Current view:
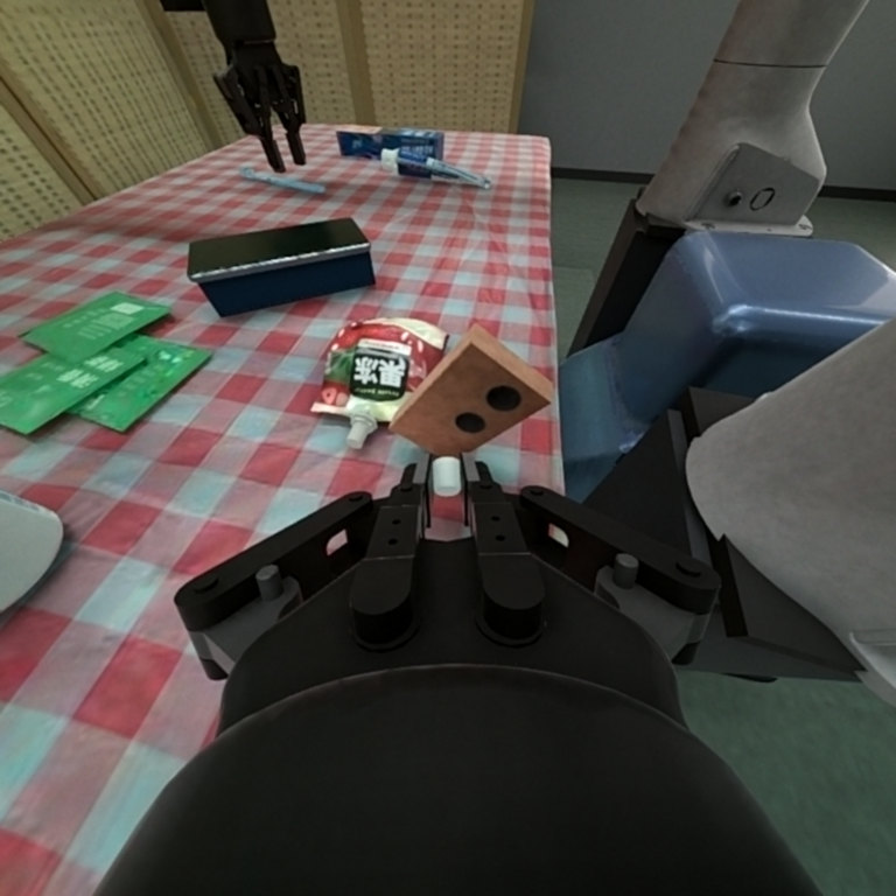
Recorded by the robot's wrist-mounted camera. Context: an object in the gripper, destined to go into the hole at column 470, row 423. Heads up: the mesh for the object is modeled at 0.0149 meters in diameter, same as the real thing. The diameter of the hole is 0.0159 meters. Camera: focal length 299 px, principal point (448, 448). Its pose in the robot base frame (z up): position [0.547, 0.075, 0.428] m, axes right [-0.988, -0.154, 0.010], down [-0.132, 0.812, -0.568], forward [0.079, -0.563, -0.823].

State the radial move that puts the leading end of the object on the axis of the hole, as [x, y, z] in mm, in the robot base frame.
[-8.4, 0.4, 9.8]
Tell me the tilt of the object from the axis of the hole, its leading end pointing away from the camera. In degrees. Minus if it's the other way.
-2.3
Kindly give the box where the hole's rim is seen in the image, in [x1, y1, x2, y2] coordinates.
[455, 413, 484, 432]
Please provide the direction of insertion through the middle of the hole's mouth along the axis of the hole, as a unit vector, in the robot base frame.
[-0.05, -1.00, 0.00]
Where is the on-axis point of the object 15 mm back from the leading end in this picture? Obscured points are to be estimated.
(447, 489)
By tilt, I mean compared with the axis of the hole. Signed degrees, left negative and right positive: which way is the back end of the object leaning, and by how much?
+13.1°
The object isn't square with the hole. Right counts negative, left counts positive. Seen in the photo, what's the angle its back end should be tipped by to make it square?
13.1°
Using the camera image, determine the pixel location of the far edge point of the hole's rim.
(467, 431)
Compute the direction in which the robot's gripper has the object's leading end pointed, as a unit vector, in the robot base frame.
[0.17, -0.98, 0.06]
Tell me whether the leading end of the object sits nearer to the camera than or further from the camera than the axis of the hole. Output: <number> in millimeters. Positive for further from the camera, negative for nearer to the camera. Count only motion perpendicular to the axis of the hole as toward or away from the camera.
11
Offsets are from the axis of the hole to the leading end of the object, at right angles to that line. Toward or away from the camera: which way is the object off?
Away from the camera
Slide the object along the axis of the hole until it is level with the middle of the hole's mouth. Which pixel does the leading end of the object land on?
(454, 431)
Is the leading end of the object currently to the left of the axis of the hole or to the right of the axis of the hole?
left
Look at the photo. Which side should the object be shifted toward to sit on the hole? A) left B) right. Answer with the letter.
B
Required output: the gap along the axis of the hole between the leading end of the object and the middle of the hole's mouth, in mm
22 mm
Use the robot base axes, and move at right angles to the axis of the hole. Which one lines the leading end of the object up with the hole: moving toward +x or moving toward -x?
-x
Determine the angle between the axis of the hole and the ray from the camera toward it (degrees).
50.5°
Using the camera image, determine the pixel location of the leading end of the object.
(446, 463)
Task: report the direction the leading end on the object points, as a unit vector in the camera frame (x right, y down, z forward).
[-0.02, -0.86, 0.52]
